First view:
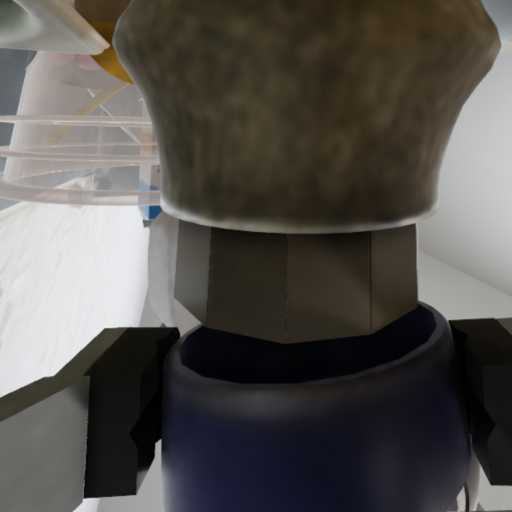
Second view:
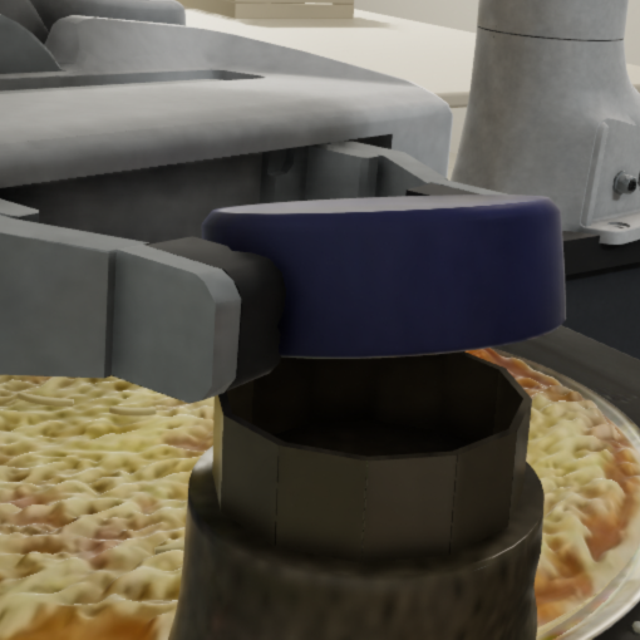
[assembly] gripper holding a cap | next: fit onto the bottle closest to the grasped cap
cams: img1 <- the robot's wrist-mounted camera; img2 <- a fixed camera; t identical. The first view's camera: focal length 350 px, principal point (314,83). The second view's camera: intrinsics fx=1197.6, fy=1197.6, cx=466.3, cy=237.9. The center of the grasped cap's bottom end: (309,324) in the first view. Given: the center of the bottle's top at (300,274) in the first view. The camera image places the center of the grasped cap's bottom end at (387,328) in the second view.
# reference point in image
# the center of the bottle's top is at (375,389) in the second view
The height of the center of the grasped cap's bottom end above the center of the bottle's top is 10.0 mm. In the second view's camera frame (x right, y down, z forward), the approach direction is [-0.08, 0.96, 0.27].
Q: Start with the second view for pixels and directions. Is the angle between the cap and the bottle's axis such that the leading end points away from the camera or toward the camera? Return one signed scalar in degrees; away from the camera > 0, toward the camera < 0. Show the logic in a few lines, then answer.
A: If it were straight, the cap would be seen about 70° from end-on
It's seen about 82° from end-on
Its rear end leans 82 - 70 = 12° away from the camera, so its leading end points toward the camera
Final answer: -12

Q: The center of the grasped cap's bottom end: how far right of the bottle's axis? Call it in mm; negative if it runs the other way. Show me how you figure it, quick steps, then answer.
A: Leading end at (387,328), bottle at (375,389)
Gap along the axis ≈ 10.0 mm
Pushed straight on, it lands at (383,385)
Its miss has a component of 8.5 px right
Scale that way ≈ 6.2 px/mm
Offset = 8.5 / 6.2 = 1.4 mm
Final answer: +1.4

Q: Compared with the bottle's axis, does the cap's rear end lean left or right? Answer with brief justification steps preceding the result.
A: Leading end at (387,328)
20 mm back along its center line: (382,203)
If it were straight, that would be at (395,207)
The difference has a component of 12.8 px left
At about 6.37 px/mm, that's 12.8 / 6.37 = 2.0 mm
Its rear end leans asin(2.0 / 20) = 6° that way, so its leading end points right
Final answer: left

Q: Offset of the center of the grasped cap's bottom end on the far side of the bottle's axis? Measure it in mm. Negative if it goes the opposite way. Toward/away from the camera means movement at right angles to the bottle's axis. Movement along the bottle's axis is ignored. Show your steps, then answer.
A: The second view: leading end at (387,328), bottle at (375,389)
The first view: leading end at (309,324), bottle at (300,274)
Let g be the gap along the axis, d the offset away from the second view's camera, and s the offset to the right in the second view
s ≈ 1.4 mm
In the second view it looks 9.9 mm out along the axis: 0.92 g + 0.39 d = 9.9
In the first view it looks 2.3 mm across the axis (right is positive): 0.82 d + 0.57 s = 2.3
Solving: g = 10.0 mm, d = 1.8 mm
Final answer: +1.8

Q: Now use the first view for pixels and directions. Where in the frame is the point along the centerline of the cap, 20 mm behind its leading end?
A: (318,443)

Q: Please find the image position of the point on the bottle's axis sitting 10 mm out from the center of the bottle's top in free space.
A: (298,324)

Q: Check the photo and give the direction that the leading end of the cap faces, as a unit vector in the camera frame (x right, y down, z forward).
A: [-0.09, -0.94, 0.33]

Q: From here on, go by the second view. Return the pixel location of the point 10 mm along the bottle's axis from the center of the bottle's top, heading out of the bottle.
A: (378,331)

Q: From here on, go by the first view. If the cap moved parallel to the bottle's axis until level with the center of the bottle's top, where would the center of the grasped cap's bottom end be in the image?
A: (310,274)
